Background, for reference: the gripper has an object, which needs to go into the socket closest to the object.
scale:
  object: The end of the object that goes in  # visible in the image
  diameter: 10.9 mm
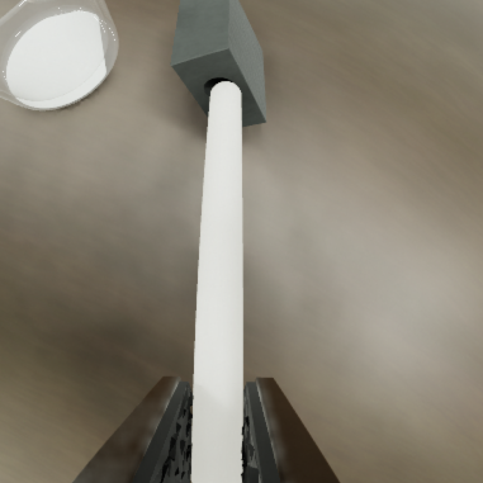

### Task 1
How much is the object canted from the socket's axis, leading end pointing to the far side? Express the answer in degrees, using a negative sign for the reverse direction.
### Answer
9
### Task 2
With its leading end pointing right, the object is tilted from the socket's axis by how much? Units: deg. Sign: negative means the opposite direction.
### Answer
1
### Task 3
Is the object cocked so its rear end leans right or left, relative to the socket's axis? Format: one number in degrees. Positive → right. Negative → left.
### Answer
-1
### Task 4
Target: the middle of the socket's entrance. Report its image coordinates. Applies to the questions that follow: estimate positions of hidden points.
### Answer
[219, 88]
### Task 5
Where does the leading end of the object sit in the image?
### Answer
[226, 90]
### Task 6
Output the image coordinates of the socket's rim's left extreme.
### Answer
[203, 88]
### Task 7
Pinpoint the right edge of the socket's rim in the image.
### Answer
[235, 88]
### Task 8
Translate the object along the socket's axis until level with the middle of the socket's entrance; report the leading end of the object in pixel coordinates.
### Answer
[226, 87]
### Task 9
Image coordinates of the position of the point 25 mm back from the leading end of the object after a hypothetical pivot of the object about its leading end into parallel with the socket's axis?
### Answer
[225, 137]
